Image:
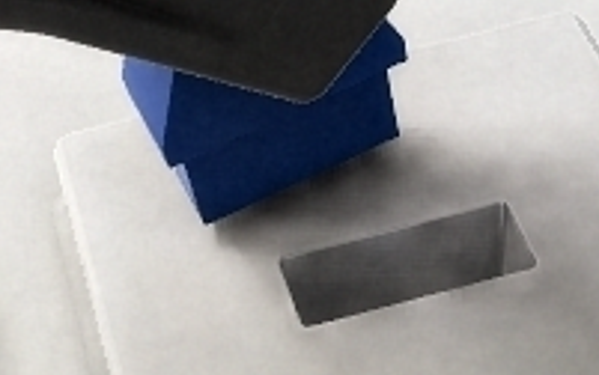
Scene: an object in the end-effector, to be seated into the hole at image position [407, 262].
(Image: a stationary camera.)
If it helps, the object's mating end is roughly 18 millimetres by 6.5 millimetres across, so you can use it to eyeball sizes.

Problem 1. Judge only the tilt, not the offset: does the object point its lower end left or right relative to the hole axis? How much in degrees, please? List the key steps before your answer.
Lower end at (287, 155)
10 mm back along its center line: (265, 73)
If it were straight, that would be at (278, 67)
The difference has a component of 13.4 px left
At about 12.56 px/mm, that's 13.4 / 12.56 = 1.1 mm
Its tail end leans asin(1.1 / 10) = 6° that way, so its lower end points right
Answer: 6° right
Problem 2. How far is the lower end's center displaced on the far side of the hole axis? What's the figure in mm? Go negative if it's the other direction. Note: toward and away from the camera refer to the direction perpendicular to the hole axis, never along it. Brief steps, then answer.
Lower end at (287, 155), hole at (407, 262)
Gap along the axis ≈ 2.5 mm
Pushed straight in, it lands at (289, 176)
Its miss has a component of 93.5 px away from the camera
Scale that way ≈ 8.87 px/mm
Offset = 93.5 / 8.87 = 10.5 mm
Answer: 10.5
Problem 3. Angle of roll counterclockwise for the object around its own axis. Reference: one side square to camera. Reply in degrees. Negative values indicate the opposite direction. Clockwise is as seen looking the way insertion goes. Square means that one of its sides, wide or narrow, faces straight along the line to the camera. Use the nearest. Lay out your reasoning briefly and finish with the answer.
Across its lower end, its midline runs from (190, 200) to (383, 111)
Square to the camera, that would run from (184, 183) to (391, 127)
So it's rolled about 13° counterclockwise
Answer: 13
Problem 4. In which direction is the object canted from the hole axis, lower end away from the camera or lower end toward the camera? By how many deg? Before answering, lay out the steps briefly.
If it were straight, the object would be seen about 45° from end-on
It's seen about 42° from end-on
Its tail end leans 45 - 42 = 3° toward the camera, so its lower end points away from the camera
Answer: 3° away
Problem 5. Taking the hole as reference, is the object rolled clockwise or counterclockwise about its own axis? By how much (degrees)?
8° counterclockwise
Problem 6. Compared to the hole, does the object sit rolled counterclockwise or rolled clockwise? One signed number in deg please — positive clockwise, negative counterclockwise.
-8
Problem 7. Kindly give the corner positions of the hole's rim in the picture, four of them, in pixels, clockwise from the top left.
(277, 258), (505, 200), (539, 265), (303, 327)
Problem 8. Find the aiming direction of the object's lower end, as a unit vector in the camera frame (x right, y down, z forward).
[0.20, 0.63, 0.75]
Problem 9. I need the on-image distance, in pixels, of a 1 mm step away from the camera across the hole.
9.4
